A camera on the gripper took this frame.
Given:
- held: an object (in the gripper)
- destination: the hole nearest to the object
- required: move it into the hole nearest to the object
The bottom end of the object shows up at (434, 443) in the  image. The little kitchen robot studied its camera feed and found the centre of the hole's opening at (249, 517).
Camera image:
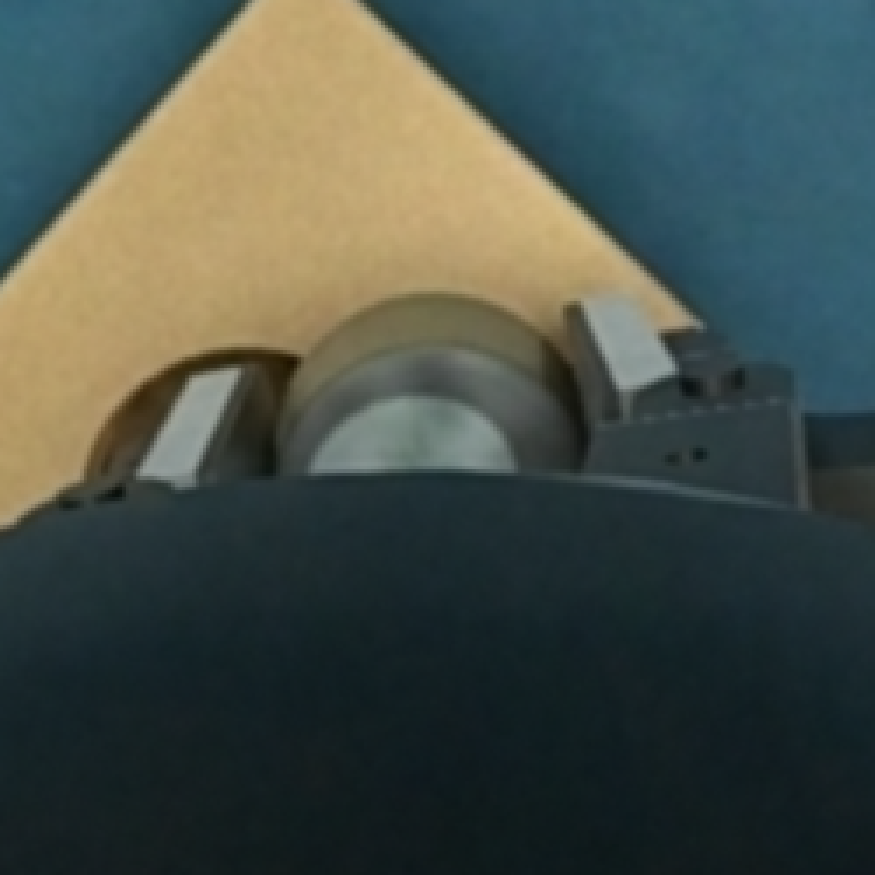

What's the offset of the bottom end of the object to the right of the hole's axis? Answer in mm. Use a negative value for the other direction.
19.1
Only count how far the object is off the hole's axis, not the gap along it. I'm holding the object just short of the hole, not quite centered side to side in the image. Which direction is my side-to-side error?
Rightward.
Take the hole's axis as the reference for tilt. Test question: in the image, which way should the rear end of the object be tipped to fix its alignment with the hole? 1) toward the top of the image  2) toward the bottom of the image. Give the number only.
1
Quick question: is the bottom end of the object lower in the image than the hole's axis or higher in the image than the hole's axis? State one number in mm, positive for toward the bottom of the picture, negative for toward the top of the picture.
-8.3
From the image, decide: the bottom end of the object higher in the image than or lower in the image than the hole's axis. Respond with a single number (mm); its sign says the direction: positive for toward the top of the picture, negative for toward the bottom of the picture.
8.3
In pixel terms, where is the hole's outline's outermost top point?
(246, 346)
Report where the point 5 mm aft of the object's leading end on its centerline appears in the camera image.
(435, 458)
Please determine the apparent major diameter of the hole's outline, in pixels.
342 px
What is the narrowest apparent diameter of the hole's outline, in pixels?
332 px
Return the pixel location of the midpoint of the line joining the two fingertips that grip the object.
(433, 449)
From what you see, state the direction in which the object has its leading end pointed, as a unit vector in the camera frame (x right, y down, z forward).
[-0.03, -0.30, 0.95]
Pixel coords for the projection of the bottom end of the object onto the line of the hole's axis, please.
(243, 526)
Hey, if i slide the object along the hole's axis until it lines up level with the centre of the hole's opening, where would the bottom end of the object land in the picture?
(435, 436)
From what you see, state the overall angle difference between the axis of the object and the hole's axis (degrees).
9 degrees
